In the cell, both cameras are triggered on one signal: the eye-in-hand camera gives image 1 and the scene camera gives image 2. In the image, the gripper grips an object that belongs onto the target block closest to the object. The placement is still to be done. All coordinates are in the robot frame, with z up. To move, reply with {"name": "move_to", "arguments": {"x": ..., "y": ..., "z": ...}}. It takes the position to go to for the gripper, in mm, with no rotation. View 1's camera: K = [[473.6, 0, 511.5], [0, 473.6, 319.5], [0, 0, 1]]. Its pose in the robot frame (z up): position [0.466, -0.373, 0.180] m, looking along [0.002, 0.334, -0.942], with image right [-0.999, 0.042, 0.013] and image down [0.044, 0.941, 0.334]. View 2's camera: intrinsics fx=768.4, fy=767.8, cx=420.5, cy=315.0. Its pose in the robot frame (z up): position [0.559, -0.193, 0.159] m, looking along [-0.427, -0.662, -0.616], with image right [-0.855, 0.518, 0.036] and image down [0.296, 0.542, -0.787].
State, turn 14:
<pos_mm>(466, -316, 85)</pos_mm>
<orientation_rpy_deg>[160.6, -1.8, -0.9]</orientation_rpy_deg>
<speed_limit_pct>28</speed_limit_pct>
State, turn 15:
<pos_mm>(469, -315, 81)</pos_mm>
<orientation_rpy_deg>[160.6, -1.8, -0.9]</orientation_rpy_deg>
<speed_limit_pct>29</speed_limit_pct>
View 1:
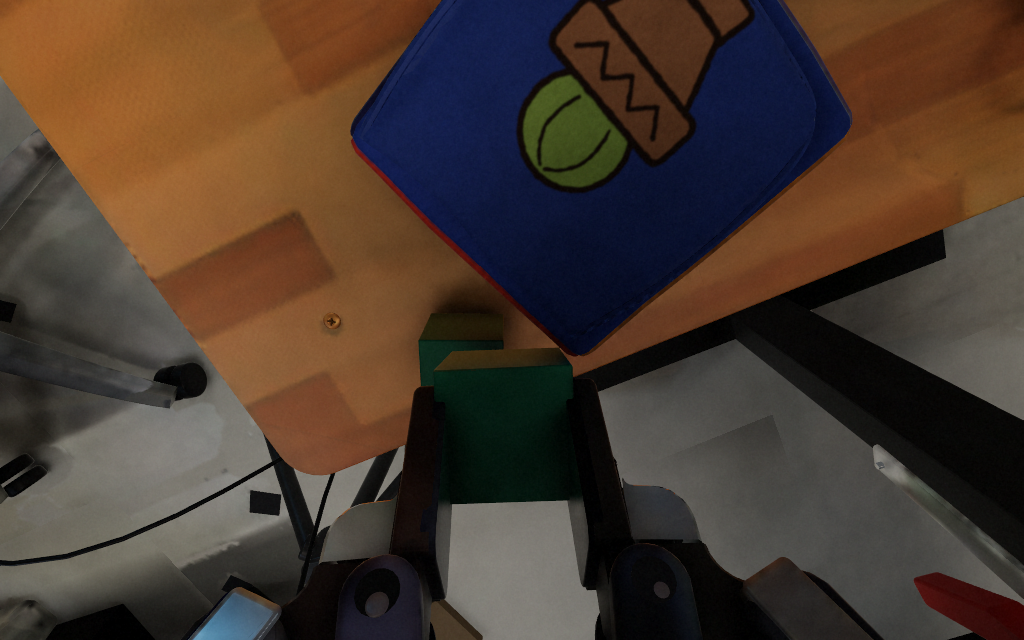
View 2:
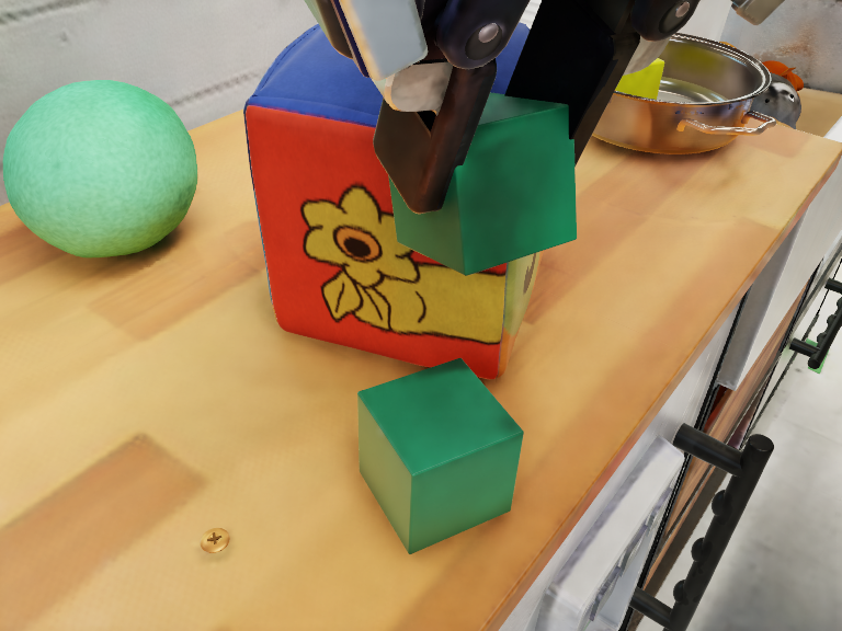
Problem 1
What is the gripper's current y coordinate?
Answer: -315 mm
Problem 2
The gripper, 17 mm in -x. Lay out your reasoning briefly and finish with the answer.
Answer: Now at (469, -315, 81)
Move by (-17, 0, 0)
x: 469 - 17 = 452
y: -315 + 0 = -315
z: 81 + 0 = 81
Answer: {"name": "move_to", "arguments": {"x": 452, "y": -315, "z": 81}}
